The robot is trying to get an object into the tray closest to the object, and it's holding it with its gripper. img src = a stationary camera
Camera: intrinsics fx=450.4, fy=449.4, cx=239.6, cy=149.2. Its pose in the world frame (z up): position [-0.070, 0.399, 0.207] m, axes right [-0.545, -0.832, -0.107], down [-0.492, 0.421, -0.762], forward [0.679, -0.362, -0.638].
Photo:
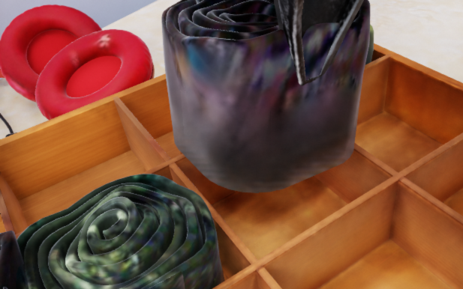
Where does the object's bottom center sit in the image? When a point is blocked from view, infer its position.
[262, 139]
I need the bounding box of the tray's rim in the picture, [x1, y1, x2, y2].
[172, 104, 395, 260]
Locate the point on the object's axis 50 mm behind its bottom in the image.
[261, 47]
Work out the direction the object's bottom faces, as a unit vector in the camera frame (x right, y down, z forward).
[0.03, 0.84, 0.54]
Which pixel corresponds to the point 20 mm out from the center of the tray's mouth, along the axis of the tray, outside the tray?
[275, 138]
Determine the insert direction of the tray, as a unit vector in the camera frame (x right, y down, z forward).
[0.11, 0.76, 0.64]
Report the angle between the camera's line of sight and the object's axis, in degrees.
58.6 deg
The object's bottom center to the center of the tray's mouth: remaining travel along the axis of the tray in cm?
0.99 cm
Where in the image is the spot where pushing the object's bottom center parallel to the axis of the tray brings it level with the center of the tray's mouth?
[263, 153]
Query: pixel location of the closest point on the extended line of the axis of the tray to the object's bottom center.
[276, 153]
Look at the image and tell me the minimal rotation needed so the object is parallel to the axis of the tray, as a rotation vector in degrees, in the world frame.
[-7, -4, 0]
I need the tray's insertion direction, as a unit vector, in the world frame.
[0.00, 0.00, -1.00]
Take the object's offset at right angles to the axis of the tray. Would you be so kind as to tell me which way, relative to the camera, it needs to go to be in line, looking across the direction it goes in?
Toward the camera
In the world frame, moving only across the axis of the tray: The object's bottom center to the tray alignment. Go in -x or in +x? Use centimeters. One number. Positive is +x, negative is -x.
-1.41
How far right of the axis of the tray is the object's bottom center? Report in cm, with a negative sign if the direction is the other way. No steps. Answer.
-0.67
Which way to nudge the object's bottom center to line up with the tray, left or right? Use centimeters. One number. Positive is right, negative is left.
+0.67
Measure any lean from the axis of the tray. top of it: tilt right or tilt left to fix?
left
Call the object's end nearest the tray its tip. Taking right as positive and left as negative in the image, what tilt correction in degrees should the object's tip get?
4.2°
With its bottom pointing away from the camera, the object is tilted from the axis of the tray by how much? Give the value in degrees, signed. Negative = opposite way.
-7.3
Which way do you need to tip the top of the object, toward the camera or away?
toward
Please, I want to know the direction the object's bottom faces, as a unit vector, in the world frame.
[-0.07, 0.13, -0.99]
